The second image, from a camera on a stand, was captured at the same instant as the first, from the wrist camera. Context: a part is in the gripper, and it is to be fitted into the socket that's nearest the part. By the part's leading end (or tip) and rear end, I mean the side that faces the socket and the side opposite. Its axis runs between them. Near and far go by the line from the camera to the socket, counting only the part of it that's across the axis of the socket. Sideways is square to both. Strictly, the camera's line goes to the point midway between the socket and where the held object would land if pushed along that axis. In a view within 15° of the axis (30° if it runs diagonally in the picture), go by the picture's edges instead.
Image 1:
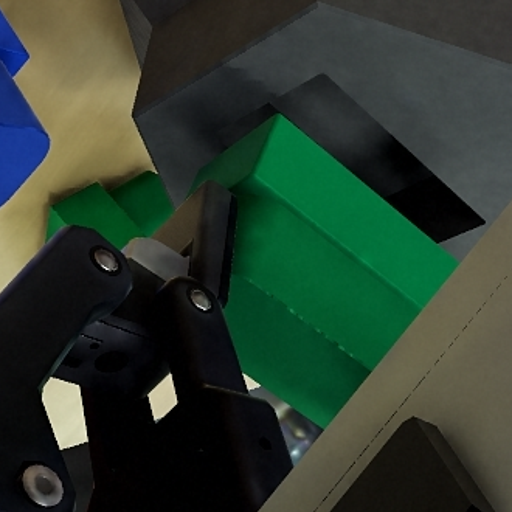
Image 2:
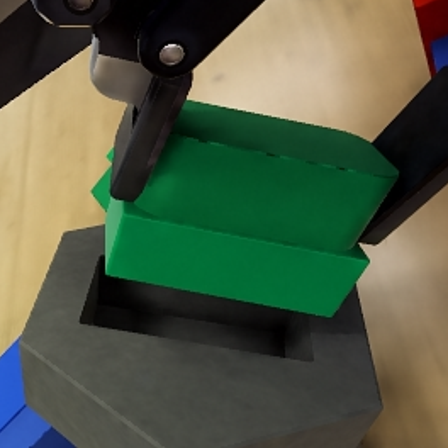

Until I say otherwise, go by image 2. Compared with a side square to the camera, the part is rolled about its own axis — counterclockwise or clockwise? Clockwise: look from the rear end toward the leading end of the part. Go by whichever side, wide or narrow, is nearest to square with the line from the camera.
counterclockwise

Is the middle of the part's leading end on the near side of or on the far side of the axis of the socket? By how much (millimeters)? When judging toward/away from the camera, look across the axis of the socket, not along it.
3.0 mm to the far side

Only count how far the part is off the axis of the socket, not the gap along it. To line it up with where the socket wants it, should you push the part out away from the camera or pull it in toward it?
Pull in

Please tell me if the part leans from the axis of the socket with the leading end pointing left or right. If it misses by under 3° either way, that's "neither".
left

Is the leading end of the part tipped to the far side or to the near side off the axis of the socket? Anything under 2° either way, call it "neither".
near side

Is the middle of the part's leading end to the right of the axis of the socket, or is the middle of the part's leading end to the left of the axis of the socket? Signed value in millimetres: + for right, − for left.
+2.1

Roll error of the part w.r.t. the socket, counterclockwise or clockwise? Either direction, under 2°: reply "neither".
counterclockwise

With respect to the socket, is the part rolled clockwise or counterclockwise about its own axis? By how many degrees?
10° counterclockwise
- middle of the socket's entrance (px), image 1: (355, 180)
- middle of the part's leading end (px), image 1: (337, 224)
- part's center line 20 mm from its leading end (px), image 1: (316, 290)
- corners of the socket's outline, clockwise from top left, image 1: (211, 134), (323, 71), (487, 223), (381, 267)
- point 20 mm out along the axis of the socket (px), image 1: (352, 247)
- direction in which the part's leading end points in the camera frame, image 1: [0.25, -0.70, 0.66]
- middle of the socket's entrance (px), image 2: (194, 302)
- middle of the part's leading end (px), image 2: (210, 263)
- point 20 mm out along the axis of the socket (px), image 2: (206, 251)
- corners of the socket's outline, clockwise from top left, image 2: (99, 254), (304, 282), (314, 362), (78, 323)
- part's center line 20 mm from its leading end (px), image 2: (238, 203)
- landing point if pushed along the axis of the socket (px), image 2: (203, 297)
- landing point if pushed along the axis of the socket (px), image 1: (340, 180)
